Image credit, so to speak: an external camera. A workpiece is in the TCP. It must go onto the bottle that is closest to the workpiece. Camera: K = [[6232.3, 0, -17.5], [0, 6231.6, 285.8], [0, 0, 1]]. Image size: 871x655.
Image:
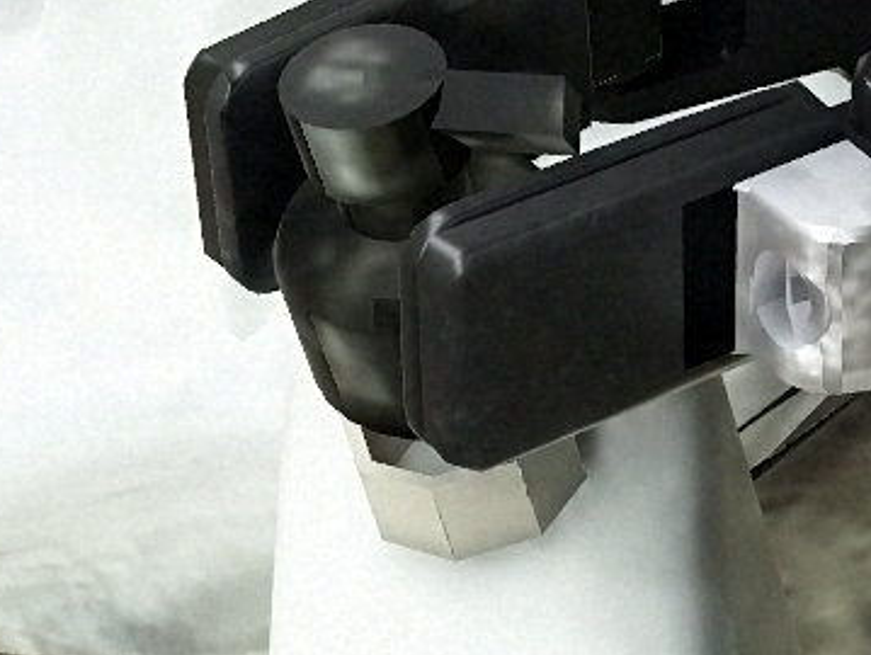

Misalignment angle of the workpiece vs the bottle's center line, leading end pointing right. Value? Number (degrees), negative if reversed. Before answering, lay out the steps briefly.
Leading end at [459, 349]
30 mm back along its center line: [361, 80]
If it were straight, that would be at [369, 77]
The difference has a component of 7.9 px left
At about 12.45 px/mm, that's 7.9 / 12.45 = 0.6 mm
Its top leans asin(0.6 / 30) = 1° that way, so its leading end points right
Answer: 1
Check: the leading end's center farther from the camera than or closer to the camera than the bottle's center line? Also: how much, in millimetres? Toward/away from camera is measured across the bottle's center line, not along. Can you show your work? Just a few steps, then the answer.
Leading end at [459, 349], bottle at [449, 408]
Gap along the axis ≈ 13.0 mm
Pushed straight on, it lands at [496, 461]
Its miss has a component of 65.0 px closer to the camera
Scale that way ≈ 7.65 px/mm
Offset = 65.0 / 7.65 = 8.5 mm
Answer: 8.5 mm closer
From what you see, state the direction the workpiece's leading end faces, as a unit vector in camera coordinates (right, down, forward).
[0.31, 0.73, 0.61]
